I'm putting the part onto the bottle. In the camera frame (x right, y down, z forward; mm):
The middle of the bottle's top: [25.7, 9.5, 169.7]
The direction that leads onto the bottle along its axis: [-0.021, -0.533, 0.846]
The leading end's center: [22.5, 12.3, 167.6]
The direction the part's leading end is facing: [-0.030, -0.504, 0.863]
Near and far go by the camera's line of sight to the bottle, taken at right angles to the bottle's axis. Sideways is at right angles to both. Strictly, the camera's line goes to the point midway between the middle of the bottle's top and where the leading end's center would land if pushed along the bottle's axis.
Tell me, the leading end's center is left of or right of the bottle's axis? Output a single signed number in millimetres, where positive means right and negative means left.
-3.5
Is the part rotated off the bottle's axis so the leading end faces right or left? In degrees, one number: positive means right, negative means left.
-1.0
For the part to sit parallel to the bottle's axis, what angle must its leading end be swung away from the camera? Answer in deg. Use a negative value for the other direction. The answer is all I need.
-1.7
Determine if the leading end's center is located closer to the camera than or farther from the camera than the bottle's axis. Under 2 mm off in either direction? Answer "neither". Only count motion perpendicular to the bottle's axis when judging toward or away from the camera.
neither
